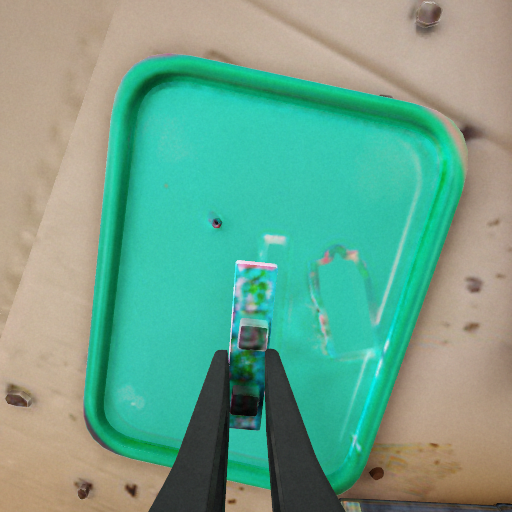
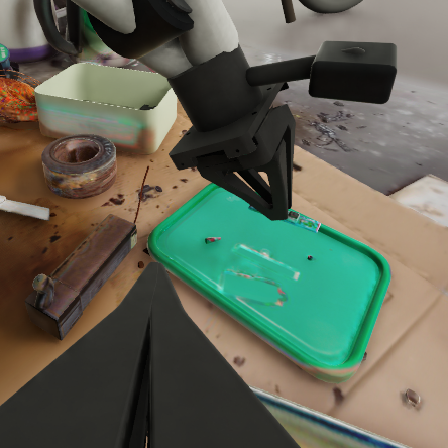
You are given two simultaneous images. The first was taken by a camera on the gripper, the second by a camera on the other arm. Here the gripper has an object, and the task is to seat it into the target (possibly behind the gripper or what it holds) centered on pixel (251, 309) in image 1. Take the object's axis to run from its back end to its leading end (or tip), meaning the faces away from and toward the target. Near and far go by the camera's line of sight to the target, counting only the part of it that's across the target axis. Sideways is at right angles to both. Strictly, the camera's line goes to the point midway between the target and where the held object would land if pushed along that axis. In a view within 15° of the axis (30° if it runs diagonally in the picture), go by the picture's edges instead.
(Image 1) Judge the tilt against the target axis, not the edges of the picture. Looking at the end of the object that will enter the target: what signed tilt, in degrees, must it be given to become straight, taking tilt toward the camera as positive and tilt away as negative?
-4.1°
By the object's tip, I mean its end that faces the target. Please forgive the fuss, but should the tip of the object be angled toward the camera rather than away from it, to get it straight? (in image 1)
No
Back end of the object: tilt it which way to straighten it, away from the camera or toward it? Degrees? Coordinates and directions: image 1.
Toward the camera, 4.1°
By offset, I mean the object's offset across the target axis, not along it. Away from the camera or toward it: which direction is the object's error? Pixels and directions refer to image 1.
Toward the camera.
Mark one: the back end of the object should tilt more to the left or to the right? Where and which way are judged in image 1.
left
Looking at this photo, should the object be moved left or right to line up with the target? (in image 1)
It should be moved left.
